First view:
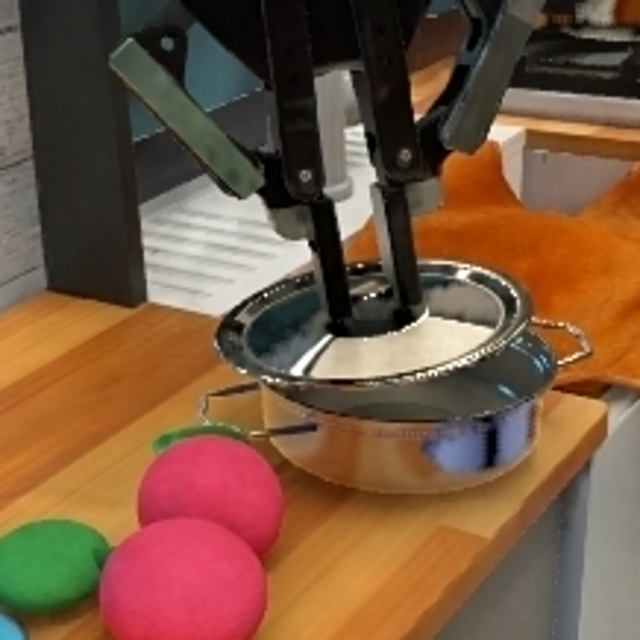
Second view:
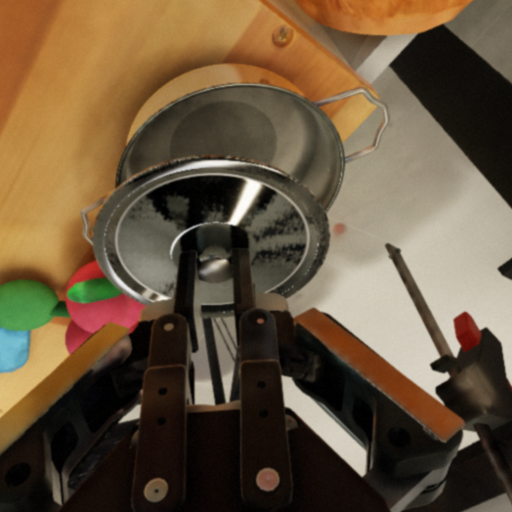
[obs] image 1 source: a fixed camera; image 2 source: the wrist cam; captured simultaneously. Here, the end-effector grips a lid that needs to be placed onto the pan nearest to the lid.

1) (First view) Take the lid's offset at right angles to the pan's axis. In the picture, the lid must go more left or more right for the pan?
More right

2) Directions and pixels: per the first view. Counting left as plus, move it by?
-9.3 mm

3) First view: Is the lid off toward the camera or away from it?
toward

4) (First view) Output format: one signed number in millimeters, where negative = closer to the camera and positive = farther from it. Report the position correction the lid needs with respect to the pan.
17.3

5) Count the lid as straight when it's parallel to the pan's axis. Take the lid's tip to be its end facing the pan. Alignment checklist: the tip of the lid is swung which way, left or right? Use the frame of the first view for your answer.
right
